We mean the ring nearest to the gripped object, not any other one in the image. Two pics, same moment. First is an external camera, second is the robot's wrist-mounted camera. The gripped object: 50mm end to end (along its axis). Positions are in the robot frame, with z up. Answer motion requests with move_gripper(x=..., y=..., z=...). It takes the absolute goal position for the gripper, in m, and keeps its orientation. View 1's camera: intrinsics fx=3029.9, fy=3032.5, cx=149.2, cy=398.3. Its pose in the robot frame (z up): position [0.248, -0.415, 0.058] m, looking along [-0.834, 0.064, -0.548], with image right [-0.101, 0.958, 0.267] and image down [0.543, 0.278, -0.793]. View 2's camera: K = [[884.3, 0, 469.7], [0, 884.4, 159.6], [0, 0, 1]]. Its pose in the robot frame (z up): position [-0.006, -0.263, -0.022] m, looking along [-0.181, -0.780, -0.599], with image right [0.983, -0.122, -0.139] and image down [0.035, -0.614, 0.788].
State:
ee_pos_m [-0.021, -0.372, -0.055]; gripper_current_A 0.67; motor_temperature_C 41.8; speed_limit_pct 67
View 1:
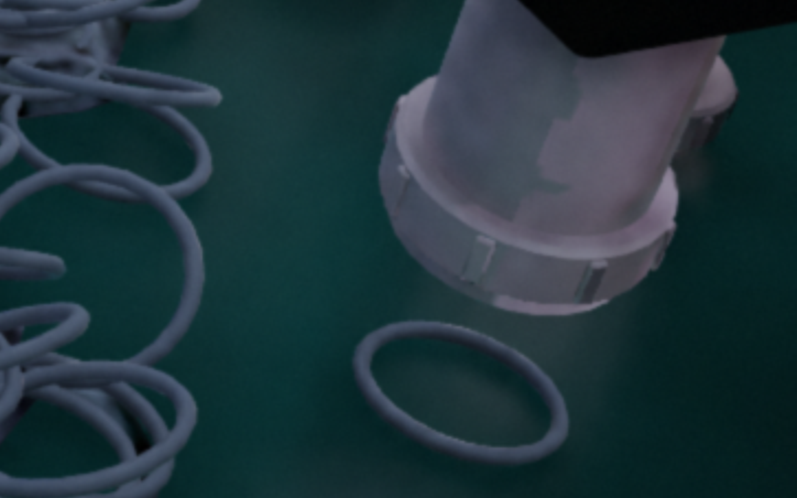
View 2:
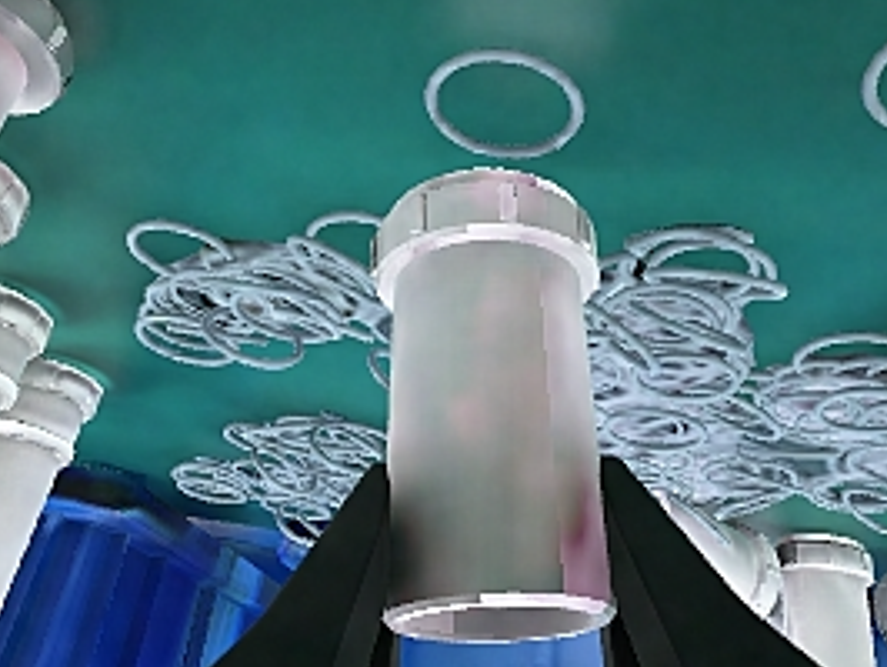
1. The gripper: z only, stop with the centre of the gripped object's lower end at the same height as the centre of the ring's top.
move_gripper(x=-0.021, y=-0.372, z=-0.074)
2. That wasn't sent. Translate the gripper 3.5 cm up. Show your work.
Now at [-0.021, -0.372, -0.055]
Move by [0.000, 0.000, 0.035]
x: -0.021 + 0.000 = -0.021
y: -0.372 + 0.000 = -0.372
z: -0.055 + 0.035 = -0.020
Answer: move_gripper(x=-0.021, y=-0.372, z=-0.020)
